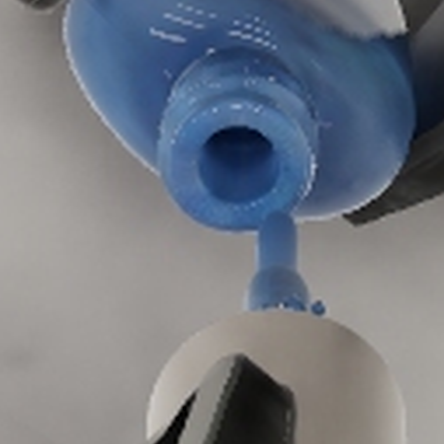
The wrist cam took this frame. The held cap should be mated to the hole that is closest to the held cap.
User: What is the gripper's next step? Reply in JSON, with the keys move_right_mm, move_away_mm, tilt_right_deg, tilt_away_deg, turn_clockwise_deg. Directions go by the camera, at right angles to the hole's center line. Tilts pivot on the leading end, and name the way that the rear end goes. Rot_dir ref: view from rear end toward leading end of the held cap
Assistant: {"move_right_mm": -3.3, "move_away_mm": -3.5, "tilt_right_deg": 0, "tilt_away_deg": 0, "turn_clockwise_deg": 0}
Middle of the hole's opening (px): [238, 166]
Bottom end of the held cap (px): [278, 217]
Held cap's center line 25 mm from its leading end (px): [277, 360]
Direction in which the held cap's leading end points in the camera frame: [0.02, -0.54, 0.84]
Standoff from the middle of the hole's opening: 1.7 mm
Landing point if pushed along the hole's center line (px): [278, 209]
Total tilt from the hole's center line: 0 deg
